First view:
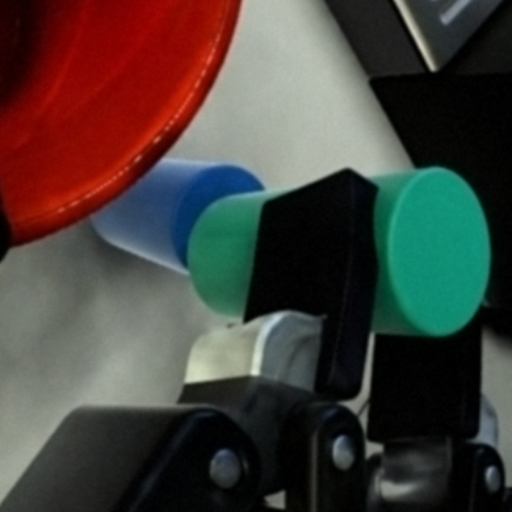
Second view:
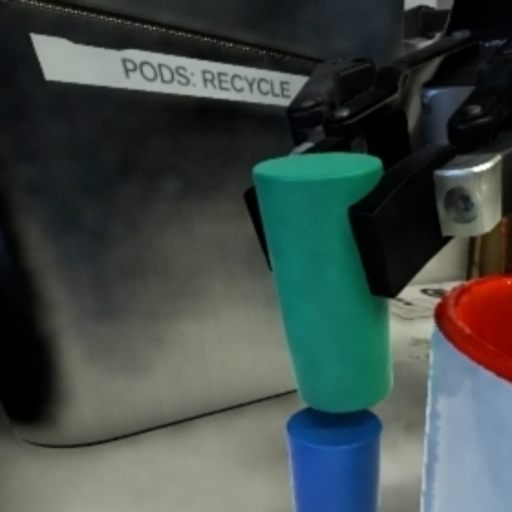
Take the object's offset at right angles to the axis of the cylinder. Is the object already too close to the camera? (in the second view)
No
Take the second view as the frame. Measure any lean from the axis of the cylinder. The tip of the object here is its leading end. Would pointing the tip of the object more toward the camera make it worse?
No
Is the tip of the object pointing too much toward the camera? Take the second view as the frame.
No
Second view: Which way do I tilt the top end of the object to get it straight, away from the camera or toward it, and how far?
Away from the camera, 8 degrees
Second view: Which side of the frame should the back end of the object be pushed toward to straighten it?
Right
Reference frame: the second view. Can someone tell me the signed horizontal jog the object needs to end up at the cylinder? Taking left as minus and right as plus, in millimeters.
-3.4 mm
